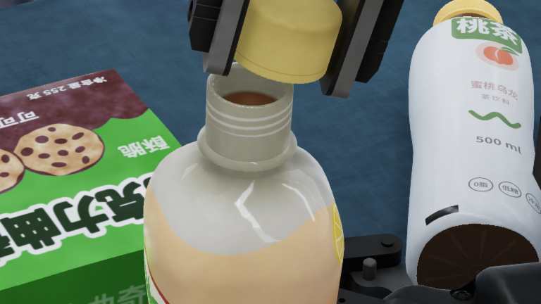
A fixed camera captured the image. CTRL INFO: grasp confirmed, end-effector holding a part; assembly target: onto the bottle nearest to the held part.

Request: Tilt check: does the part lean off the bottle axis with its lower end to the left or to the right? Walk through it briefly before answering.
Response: Lower end at (276, 56)
10 mm back along its center line: (285, 26)
If it were straight, that would be at (278, 26)
The difference has a component of 7.4 px to the right
At about 3.43 px/mm, that's 7.4 / 3.43 = 2.2 mm
Its back end leans asin(2.2 / 10) = 13° that way, so its lower end points to the left
=> left
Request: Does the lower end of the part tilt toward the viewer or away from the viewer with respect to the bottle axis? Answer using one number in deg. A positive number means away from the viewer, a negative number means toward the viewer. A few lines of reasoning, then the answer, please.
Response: Lower end at (276, 56)
10 mm back along its center line: (285, 26)
If it were straight, that would be at (278, 26)
The difference has a component of 1.0 px away from the viewer
At about 1.75 px/mm, that's 1.0 / 1.75 = 0.6 mm
Its back end leans asin(0.6 / 10) = 3° that way, so its lower end points toward the viewer
=> -3
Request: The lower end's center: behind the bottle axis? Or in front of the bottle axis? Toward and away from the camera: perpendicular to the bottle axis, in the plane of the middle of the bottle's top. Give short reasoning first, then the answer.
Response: Lower end at (276, 56), bottle at (250, 83)
Gap along the axis ≈ 8.5 mm
Pushed straight on, it lands at (274, 80)
Its miss has a component of 5.0 px away from the viewer
Scale that way ≈ 1.81 px/mm
Offset = 5.0 / 1.81 = 2.8 mm
=> behind
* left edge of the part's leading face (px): (225, 43)
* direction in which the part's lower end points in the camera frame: [-0.26, 0.82, 0.51]
